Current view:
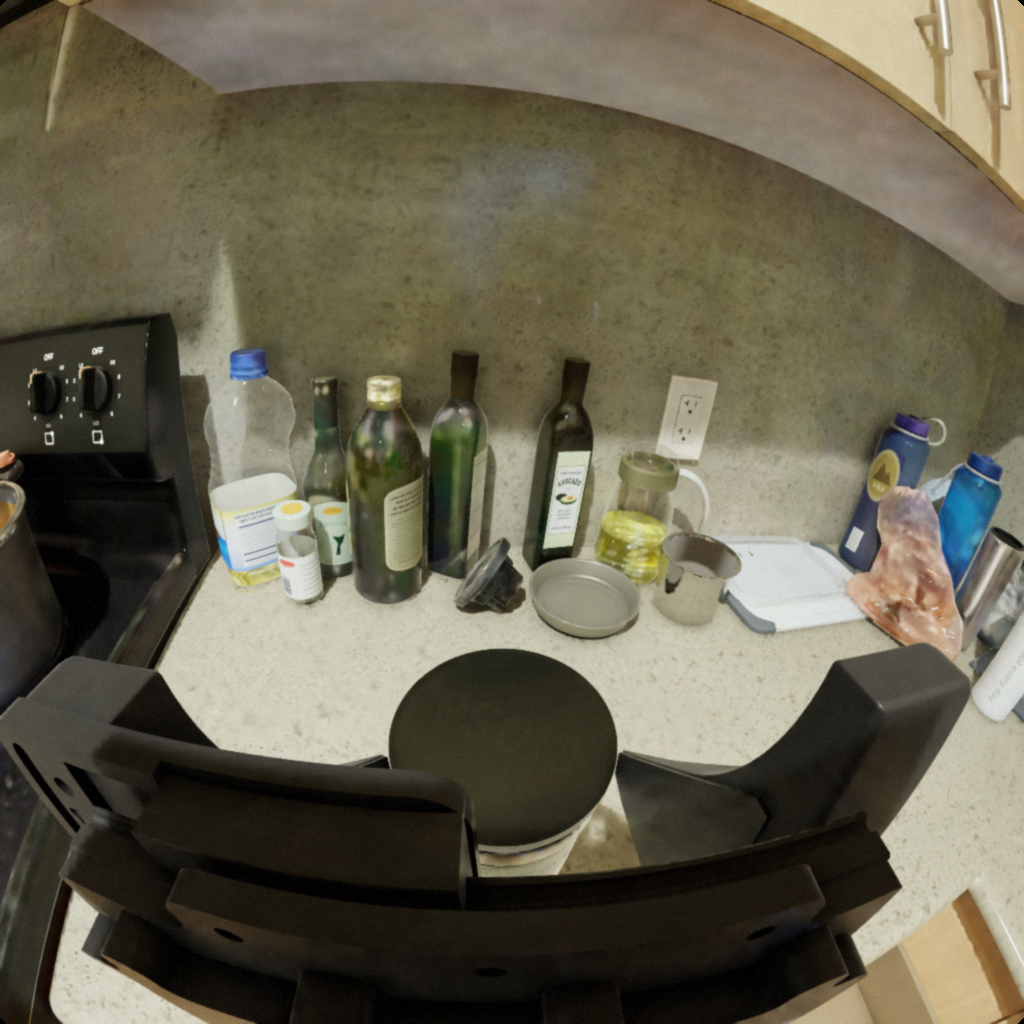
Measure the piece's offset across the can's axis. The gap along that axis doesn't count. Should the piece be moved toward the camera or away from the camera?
toward the camera

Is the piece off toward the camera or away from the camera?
away from the camera

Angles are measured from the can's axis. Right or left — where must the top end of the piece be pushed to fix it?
It must be pushed to the right.

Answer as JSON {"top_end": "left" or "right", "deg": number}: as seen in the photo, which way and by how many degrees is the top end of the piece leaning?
{"top_end": "left", "deg": 4}

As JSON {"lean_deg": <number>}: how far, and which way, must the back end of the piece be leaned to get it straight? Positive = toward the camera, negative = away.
{"lean_deg": -8}
